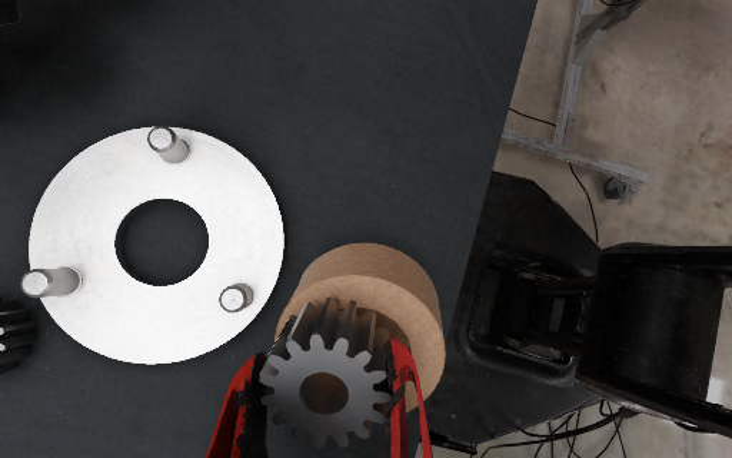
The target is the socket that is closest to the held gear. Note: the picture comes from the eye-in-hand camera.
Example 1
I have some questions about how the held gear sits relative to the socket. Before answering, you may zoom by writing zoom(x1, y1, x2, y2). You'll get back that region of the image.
zoom(210, 180, 480, 450)
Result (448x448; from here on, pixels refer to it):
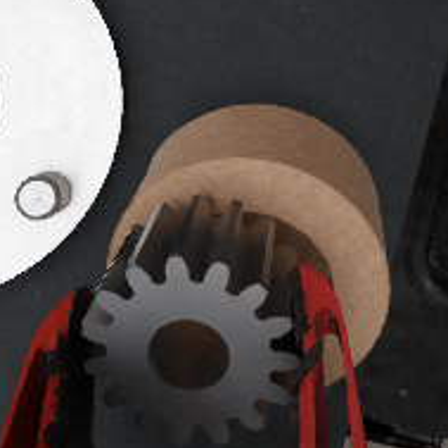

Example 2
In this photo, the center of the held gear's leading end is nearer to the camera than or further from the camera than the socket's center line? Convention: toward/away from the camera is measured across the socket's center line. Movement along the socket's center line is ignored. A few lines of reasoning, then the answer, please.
Leading end at (209, 279), socket at (245, 289)
Gap along the axis ≈ 11.7 mm
Pushed straight in, it lands at (217, 250)
Its miss has a component of 31.0 px nearer to the camera
Scale that way ≈ 3.46 px/mm
Offset = 31.0 / 3.46 = 9.0 mm
Answer: nearer

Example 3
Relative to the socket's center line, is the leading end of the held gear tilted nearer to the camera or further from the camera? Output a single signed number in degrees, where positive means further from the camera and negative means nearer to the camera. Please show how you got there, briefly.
Leading end at (209, 279)
20 mm back along its center line: (193, 336)
If it were straight, that would be at (191, 341)
The difference has a component of 4.9 px nearer to the camera
At about 4.11 px/mm, that's 4.9 / 4.11 = 1.2 mm
Its tail end leans asin(1.2 / 20) = 3° that way, so its leading end points further from the camera
Answer: 3

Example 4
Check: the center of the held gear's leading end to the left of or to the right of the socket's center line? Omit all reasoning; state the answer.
left

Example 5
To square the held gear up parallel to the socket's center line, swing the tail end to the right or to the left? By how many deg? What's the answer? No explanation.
left, 1°
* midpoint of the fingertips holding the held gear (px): (197, 298)
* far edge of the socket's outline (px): (228, 359)
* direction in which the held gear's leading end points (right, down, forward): [0.08, -0.27, 0.96]
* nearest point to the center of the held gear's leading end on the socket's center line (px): (239, 321)
